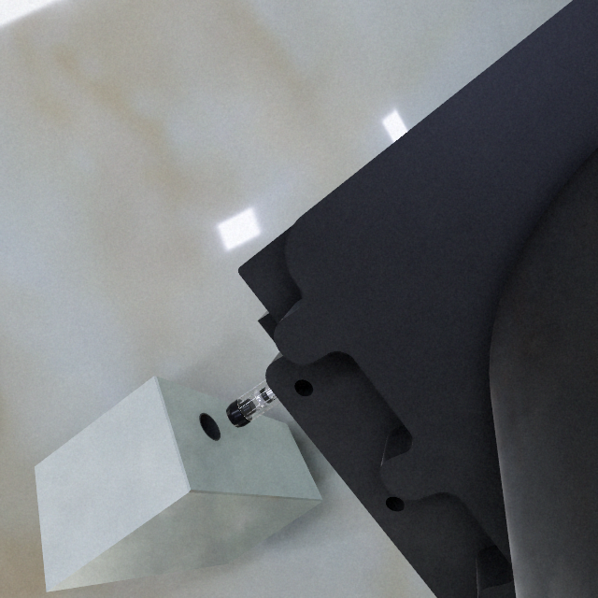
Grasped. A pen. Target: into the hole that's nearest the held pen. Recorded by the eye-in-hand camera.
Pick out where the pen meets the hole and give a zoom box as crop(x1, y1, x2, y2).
crop(170, 380, 290, 500)
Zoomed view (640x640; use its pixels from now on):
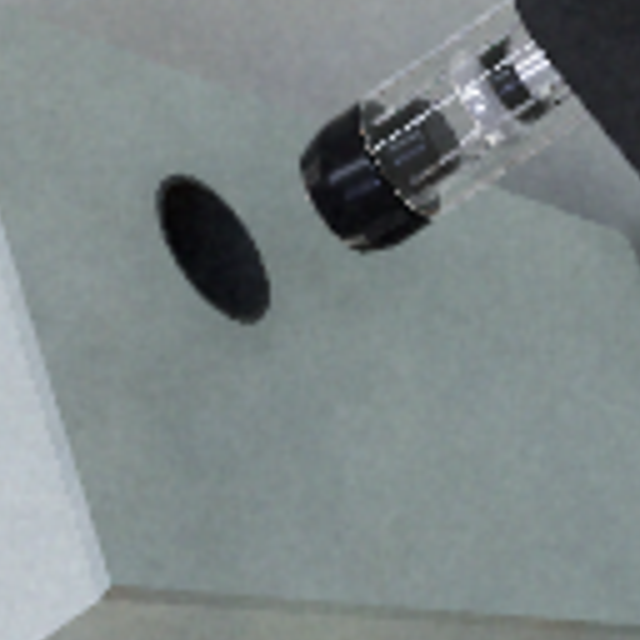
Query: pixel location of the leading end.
x=334, y=202
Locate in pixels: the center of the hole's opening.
x=214, y=247
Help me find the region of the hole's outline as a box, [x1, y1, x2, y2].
[162, 181, 264, 316]
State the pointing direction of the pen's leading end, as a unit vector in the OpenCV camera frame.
[-0.81, 0.57, 0.11]
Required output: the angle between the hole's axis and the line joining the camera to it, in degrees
64 deg
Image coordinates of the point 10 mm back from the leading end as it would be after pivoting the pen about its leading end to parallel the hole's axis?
x=463, y=109
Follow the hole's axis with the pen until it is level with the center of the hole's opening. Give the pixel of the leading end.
x=241, y=268
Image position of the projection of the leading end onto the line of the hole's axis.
x=307, y=180
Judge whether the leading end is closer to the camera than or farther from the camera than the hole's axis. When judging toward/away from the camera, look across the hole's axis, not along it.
farther
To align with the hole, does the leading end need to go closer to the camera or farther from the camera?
closer
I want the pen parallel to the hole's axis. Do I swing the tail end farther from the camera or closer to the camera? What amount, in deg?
closer, 2 deg
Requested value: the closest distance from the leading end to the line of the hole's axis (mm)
3 mm
